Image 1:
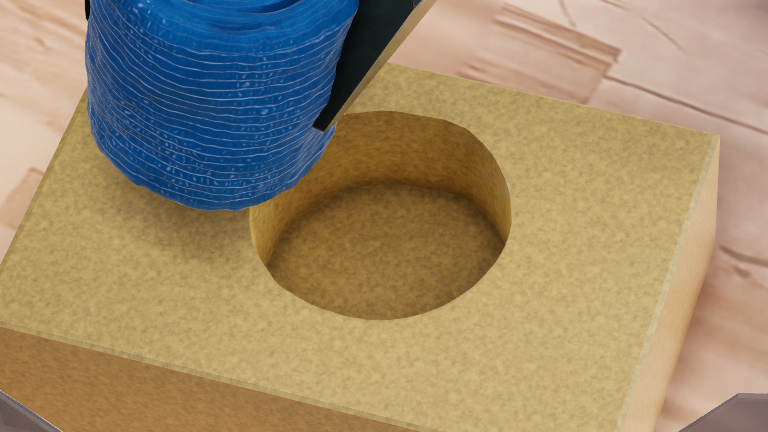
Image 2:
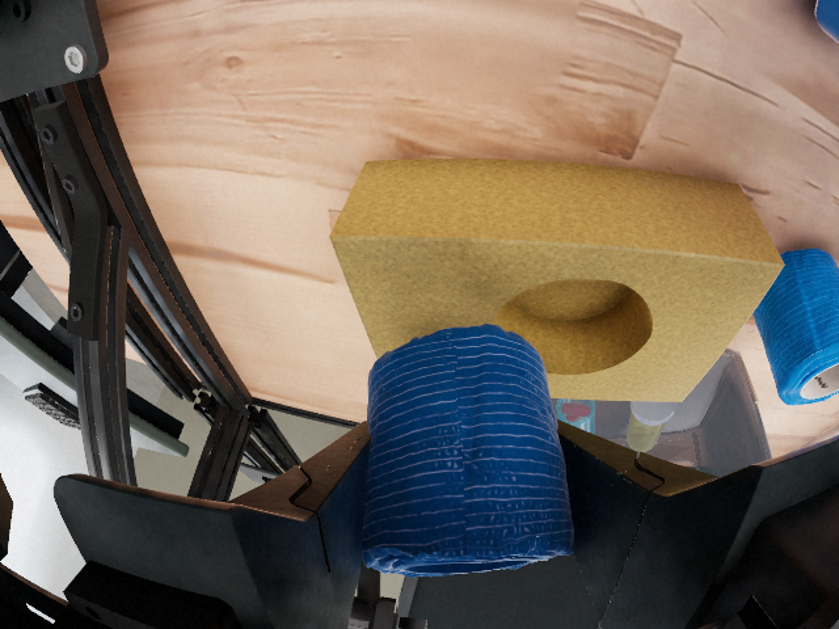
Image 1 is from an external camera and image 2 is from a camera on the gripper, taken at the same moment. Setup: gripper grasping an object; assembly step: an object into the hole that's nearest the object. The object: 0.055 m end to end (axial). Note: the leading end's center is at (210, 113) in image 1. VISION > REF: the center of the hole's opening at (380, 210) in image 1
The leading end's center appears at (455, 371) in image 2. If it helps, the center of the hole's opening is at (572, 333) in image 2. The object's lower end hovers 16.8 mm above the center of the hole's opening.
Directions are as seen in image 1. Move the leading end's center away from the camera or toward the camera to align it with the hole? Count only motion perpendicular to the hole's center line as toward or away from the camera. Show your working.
Image 1: leading end at (210, 113), hole at (380, 210)
Image 2: leading end at (455, 371), hole at (572, 333)
Let g be the gap along the axis, d the offset away from image 1's camera, and s the offset to the right in image 1
s ≈ -30.5 mm
In image 1 it looks 22.2 mm out along the axis: 0.59 g + 0.8 d + 0.03 s = 22.2
In image 2 it looks 8.5 mm out along the axis: 0.82 g - 0.56 d - 0.13 s = 8.5
Solving: g = 16.8 mm, d = 16.5 mm
=> toward
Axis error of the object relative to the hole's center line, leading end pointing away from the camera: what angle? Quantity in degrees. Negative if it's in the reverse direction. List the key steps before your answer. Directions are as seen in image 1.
If it were straight, the object would be seen about 39° from end-on
It's seen about 37° from end-on
Its tail end leans 39 - 37 = 2° toward the camera, so its leading end points away from the camera
=> 2
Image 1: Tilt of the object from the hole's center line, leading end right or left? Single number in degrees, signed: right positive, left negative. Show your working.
Leading end at (210, 113)
30 mm back along its center line: (223, 18)
If it were straight, that would be at (194, 15)
The difference has a component of 29.0 px right
At about 5.34 px/mm, that's 29.0 / 5.34 = 5.4 mm
Its tail end leans asin(5.4 / 30) = 10° that way, so its leading end points left
=> -10
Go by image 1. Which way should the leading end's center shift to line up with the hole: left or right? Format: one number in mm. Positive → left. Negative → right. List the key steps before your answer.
Leading end at (210, 113), hole at (380, 210)
Gap along the axis ≈ 16.8 mm
Pushed straight in, it lands at (219, 165)
Its miss has a component of 154.2 px left
Scale that way ≈ 5.05 px/mm
Offset = 154.2 / 5.05 = 30.5 mm
=> -30.5
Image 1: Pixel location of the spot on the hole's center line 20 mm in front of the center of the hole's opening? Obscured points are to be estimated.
(374, 149)
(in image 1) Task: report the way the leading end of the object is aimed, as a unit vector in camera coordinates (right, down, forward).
[-0.13, 0.57, 0.81]
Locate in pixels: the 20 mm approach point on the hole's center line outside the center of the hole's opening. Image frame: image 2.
(575, 391)
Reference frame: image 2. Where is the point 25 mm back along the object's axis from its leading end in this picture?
(461, 453)
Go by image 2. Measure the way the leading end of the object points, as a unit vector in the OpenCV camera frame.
[-0.01, -0.76, 0.65]
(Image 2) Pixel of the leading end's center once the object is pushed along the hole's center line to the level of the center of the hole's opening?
(462, 324)
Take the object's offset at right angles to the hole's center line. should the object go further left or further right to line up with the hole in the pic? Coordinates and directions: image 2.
further right
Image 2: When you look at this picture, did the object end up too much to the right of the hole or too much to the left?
left
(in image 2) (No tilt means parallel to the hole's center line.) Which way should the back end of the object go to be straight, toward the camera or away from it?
Away from the camera, by 2°.
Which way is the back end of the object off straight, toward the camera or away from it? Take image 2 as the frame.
Toward the camera, by 2°.
